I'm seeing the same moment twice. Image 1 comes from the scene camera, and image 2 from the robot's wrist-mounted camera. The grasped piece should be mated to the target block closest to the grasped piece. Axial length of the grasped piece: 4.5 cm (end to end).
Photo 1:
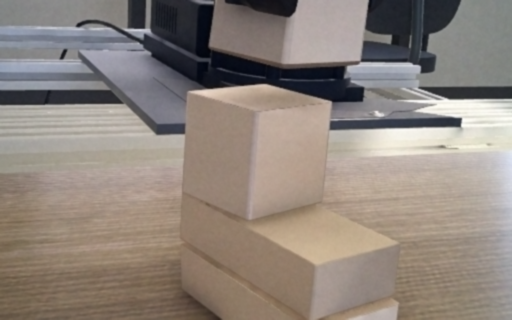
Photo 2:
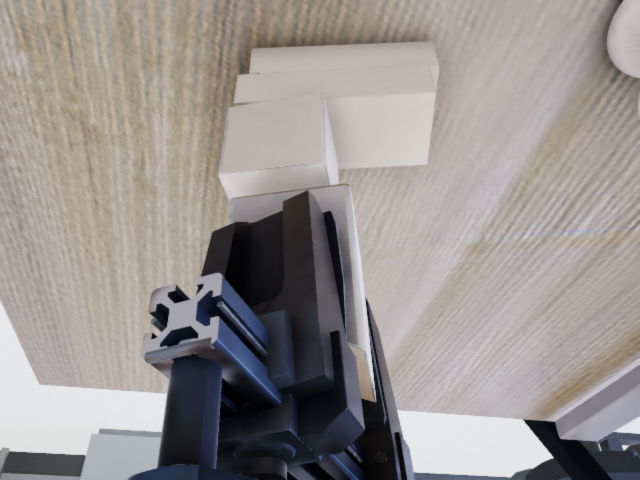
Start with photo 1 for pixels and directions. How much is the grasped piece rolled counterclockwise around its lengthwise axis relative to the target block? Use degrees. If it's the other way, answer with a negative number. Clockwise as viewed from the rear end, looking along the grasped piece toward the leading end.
-1
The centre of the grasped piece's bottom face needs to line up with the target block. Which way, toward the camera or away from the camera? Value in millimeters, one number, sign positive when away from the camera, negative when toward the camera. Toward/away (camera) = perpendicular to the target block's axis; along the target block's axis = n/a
1.6
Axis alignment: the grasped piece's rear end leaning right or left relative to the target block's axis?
Right
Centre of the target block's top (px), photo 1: (260, 96)
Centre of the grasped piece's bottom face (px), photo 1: (284, 57)
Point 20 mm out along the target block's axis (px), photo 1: (265, 24)
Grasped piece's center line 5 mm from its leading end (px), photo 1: (286, 39)
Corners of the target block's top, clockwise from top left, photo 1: (185, 91), (265, 83), (335, 101), (255, 112)
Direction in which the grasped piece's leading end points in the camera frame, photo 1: [-0.10, 0.96, 0.28]
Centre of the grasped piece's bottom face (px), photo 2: (298, 229)
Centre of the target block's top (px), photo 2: (283, 206)
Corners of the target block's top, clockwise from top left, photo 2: (216, 173), (325, 160), (341, 235), (247, 245)
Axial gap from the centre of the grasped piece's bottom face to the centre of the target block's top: 11.6 mm
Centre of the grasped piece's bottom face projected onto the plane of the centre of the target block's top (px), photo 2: (299, 197)
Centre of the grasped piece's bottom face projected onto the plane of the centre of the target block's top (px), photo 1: (280, 99)
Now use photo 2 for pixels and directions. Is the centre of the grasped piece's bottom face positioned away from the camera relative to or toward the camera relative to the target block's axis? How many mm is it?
3.9 mm toward
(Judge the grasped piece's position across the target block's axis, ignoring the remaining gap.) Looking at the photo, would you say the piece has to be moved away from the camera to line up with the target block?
Yes
